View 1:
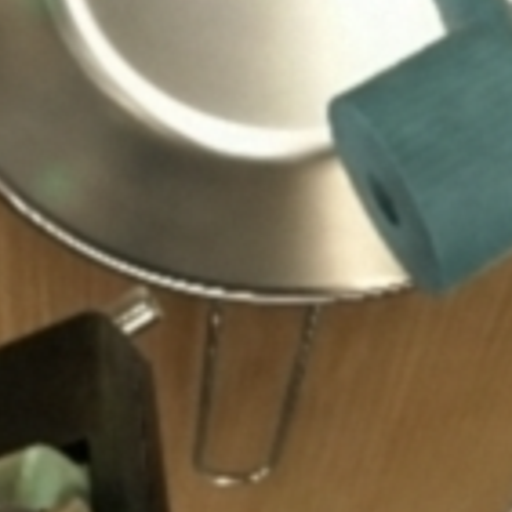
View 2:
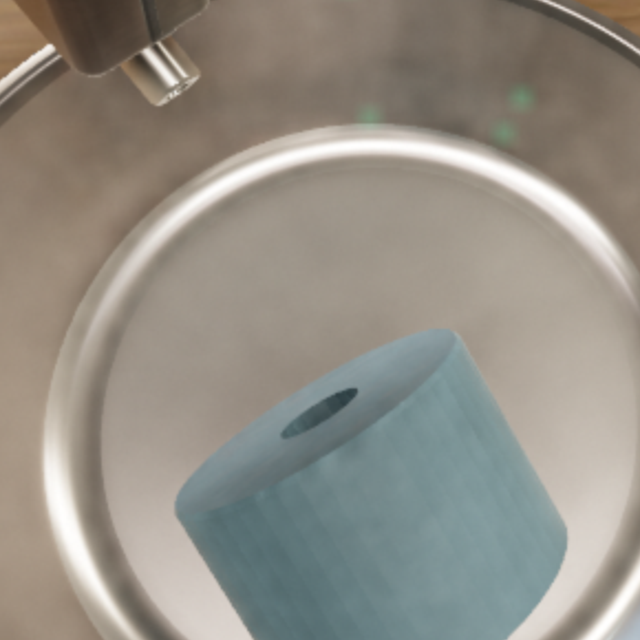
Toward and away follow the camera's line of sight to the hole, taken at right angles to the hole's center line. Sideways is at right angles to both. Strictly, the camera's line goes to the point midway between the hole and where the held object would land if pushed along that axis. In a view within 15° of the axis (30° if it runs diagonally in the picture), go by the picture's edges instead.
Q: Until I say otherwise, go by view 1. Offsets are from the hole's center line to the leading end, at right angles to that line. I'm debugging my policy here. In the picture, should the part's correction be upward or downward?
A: Downward
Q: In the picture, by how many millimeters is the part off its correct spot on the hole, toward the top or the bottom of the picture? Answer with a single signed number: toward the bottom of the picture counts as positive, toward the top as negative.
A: -2.7 mm
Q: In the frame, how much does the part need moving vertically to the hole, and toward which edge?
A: 2.7 mm, toward the bottom edge
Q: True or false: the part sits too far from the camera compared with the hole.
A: False
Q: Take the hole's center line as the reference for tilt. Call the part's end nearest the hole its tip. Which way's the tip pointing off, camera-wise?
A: Toward the camera.
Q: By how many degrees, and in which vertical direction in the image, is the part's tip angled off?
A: 5° up
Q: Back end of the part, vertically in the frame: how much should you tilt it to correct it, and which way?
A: 5°, up
